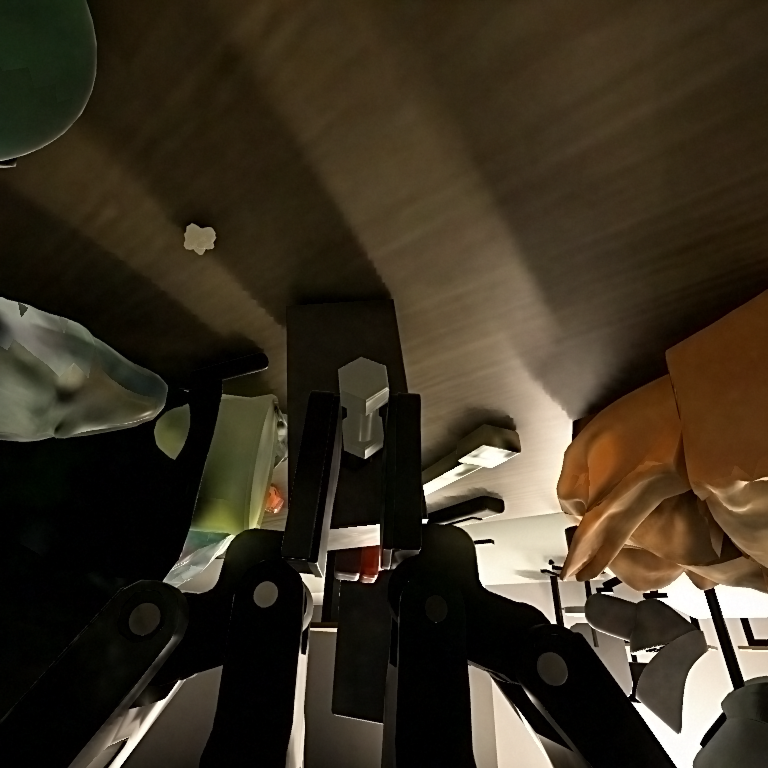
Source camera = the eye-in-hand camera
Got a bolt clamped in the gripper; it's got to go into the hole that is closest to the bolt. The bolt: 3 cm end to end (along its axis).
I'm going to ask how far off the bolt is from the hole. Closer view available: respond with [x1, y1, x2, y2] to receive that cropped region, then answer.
[270, 350, 470, 550]
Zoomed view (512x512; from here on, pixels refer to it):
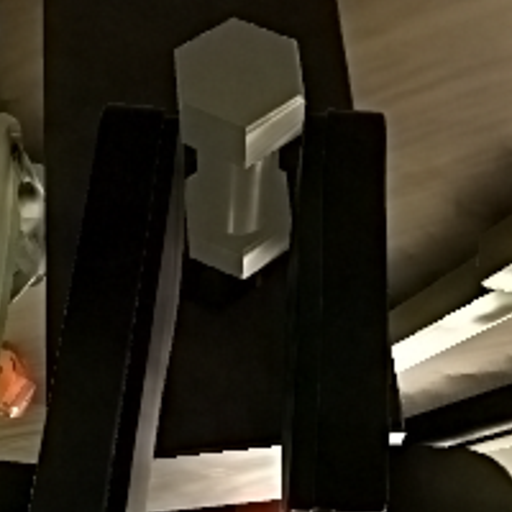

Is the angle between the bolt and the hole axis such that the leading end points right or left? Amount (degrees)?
Left, 1 deg

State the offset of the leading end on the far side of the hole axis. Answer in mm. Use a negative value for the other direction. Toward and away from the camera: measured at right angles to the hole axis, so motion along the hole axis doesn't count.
-3.4

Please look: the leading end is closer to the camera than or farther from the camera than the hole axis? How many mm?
Closer, 3.4 mm

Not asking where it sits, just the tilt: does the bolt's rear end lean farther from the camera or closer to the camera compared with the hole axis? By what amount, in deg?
Farther, 2 deg
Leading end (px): (237, 228)
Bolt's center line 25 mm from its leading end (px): (238, 101)
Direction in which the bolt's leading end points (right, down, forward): [-0.04, 0.54, 0.84]
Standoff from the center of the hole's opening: 17.5 mm
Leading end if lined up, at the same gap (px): (209, 199)
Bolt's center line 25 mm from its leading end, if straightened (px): (236, 112)
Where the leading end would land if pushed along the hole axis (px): (237, 287)
